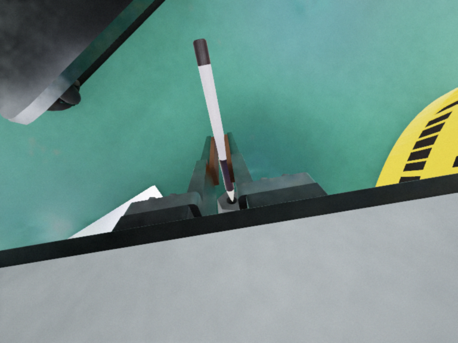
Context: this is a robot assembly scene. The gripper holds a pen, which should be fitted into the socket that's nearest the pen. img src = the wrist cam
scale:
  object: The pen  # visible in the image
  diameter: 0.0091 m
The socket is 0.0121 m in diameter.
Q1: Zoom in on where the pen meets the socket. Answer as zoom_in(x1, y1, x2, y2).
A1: zoom_in(200, 160, 300, 260)
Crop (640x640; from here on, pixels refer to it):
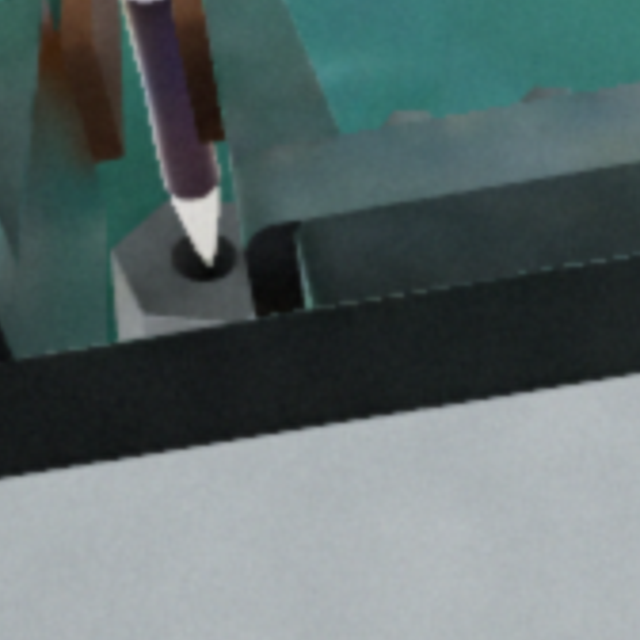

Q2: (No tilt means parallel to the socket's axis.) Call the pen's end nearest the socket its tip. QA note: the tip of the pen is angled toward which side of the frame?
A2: Right

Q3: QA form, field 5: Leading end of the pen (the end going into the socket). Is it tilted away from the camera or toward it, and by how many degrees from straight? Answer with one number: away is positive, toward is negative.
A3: 2°

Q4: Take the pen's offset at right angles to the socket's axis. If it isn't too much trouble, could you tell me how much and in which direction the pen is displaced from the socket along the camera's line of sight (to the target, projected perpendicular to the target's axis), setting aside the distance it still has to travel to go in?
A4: 4 mm toward the camera

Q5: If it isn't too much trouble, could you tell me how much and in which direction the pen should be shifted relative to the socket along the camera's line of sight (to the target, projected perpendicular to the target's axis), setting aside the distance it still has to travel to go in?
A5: 4 mm away from the camera

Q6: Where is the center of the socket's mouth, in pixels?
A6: (204, 256)

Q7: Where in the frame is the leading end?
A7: (210, 266)

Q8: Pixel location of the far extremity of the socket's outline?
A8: (204, 232)

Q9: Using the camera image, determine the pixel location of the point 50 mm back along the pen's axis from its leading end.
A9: (161, 31)

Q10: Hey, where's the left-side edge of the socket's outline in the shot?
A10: (169, 256)

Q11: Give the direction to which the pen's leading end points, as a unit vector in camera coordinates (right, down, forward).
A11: [0.15, 0.79, 0.59]

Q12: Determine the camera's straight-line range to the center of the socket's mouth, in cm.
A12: 17.5 cm

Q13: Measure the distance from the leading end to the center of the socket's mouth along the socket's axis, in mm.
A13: 1 mm

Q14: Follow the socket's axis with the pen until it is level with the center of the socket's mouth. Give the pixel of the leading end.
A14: (210, 271)
